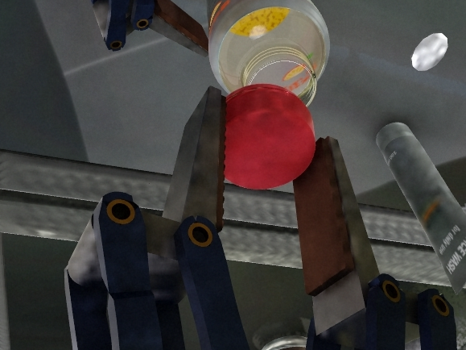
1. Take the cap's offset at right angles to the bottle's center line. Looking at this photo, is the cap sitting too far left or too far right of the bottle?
It's sitting too far left.
